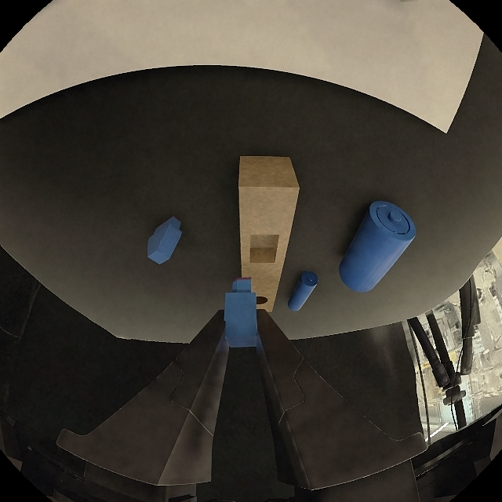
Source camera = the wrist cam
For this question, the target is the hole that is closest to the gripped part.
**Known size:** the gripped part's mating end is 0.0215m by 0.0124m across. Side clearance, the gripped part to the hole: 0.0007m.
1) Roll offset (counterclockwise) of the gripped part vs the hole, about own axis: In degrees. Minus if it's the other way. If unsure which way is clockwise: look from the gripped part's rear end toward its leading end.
2.9

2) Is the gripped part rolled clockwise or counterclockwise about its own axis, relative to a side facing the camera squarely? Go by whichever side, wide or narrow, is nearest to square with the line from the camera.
Counterclockwise

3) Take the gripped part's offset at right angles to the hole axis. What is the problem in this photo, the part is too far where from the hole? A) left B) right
A

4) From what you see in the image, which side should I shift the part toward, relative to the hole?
The right

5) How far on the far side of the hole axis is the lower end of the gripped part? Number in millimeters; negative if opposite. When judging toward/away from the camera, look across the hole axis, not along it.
2.6

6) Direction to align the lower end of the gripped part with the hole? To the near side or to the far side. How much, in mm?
Near side, 2.6 mm

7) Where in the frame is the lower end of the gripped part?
(242, 285)

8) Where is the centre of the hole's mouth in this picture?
(263, 249)

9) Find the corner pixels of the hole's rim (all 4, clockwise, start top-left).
(250, 234), (279, 234), (274, 262), (249, 263)

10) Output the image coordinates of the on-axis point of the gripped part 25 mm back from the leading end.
(242, 338)

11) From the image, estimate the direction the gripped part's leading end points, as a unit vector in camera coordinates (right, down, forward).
[-0.01, -0.81, 0.58]

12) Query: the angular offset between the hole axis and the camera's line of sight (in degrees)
51.4°

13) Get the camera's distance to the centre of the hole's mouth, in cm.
11.2 cm

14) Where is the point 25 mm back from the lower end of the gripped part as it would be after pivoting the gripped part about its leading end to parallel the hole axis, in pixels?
(242, 337)

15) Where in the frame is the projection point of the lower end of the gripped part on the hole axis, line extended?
(265, 282)

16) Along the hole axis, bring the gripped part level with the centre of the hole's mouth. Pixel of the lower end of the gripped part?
(243, 253)
